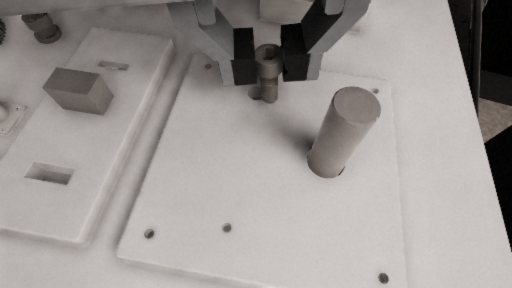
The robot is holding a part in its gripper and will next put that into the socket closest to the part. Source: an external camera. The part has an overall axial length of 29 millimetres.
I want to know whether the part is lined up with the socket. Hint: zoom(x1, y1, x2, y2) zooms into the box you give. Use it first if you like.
zoom(200, 30, 300, 130)
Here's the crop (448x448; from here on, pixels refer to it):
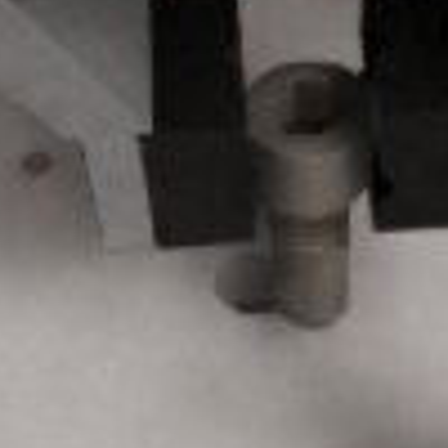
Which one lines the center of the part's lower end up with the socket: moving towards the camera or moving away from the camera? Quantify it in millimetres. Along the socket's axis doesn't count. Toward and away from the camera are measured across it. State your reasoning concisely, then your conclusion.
Bottom at [311, 302], socket at [252, 282]
Gap along the axis ≈ 2.9 mm
Pushed straight in, it lands at [309, 318]
Its miss has a component of 32.1 px towards the camera
Scale that way ≈ 6.92 px/mm
Offset = 32.1 / 6.92 = 4.6 mm
Final answer: 4.6 mm away
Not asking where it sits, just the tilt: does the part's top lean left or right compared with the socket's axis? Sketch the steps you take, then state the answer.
Bottom at [311, 302]
20 mm back along its center line: [309, 172]
If it were straight, that would be at [324, 173]
The difference has a component of 15.1 px left
At about 10.24 px/mm, that's 15.1 / 10.24 = 1.5 mm
Its top leans asin(1.5 / 20) = 4° that way, so its bottom points right
Final answer: left
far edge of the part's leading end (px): [312, 273]
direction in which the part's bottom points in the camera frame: [0.05, 0.49, 0.87]
